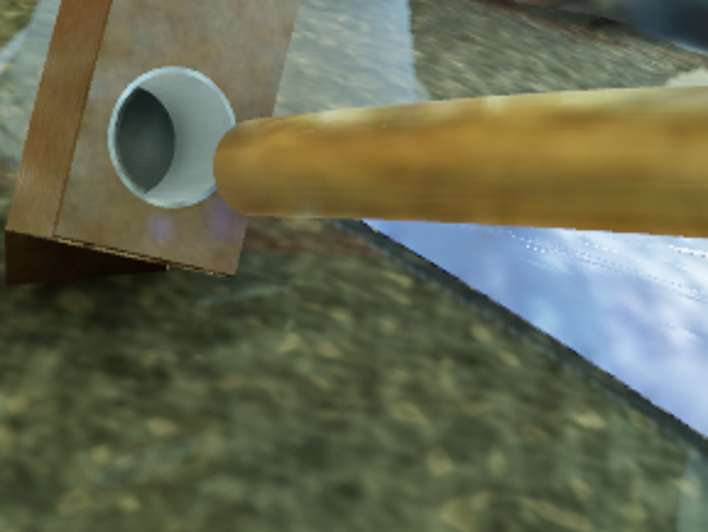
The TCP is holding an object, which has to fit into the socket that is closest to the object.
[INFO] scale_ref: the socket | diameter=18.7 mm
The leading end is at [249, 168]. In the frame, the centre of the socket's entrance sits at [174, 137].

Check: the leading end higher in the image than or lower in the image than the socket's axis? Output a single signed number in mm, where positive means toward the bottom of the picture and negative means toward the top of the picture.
5
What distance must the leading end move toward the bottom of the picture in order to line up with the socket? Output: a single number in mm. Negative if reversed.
-5
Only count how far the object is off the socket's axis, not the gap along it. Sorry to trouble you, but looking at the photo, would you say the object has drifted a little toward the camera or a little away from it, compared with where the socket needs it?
away
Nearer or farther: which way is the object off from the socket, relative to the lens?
Farther
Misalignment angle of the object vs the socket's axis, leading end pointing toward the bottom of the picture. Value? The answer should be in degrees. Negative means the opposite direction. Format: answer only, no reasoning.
1
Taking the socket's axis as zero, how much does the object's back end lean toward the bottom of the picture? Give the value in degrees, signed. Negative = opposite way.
-1
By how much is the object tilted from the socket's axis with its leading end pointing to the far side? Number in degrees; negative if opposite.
-2
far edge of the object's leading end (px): [290, 166]
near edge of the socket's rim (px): [112, 140]
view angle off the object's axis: 31°
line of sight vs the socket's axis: 24°
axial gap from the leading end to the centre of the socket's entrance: 11 mm
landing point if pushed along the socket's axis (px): [213, 168]
